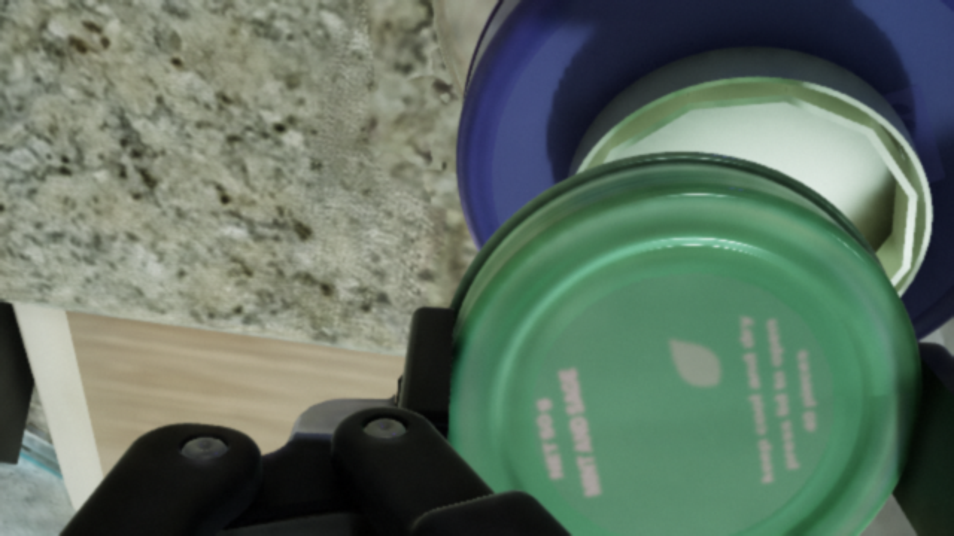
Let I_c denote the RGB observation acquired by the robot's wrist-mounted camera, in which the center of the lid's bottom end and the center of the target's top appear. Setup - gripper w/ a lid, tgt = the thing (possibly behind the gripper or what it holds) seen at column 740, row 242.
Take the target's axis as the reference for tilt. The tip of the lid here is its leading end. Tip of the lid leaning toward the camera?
No

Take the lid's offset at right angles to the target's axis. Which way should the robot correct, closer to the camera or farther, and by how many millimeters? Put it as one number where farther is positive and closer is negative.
+4 mm

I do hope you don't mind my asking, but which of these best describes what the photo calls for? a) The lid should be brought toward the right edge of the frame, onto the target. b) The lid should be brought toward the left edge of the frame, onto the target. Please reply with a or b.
a

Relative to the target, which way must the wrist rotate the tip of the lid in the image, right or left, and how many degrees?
Right, 9 degrees

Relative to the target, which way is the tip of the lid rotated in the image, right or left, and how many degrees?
Left, 9 degrees
